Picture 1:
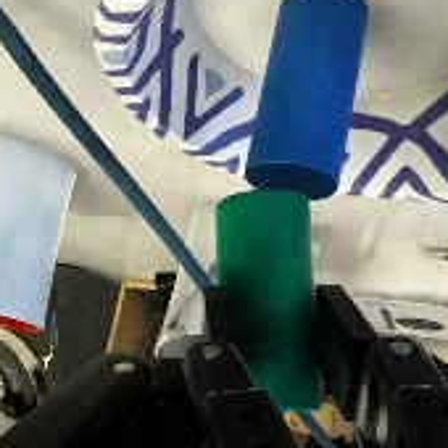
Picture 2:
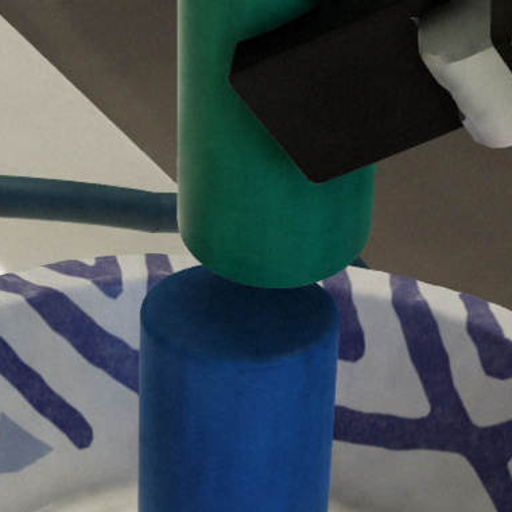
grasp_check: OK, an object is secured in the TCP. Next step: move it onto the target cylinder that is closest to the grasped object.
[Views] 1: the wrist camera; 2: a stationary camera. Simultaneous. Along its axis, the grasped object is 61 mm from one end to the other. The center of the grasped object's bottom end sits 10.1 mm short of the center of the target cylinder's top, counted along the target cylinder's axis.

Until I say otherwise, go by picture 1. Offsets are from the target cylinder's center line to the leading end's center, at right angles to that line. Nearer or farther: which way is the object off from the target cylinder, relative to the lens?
Nearer
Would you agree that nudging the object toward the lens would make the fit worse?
Yes
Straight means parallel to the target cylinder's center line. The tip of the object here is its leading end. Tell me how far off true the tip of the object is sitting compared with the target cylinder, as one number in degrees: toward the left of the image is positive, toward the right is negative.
14°
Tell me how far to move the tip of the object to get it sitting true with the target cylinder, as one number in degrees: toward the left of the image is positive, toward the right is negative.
-14°
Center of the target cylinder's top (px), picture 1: (289, 184)
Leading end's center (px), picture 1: (261, 205)
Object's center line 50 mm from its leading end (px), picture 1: (269, 373)
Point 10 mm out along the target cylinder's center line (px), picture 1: (283, 214)
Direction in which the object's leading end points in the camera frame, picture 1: [-0.02, -0.98, 0.21]
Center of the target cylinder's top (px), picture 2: (239, 307)
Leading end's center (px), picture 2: (273, 224)
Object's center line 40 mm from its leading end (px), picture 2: (282, 4)
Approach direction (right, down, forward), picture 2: [-0.01, 0.86, 0.51]
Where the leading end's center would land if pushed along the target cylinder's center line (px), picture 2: (271, 283)
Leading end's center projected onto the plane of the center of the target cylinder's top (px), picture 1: (267, 174)
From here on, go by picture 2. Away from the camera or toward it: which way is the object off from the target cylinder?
away
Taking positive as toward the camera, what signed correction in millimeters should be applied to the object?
+7 mm
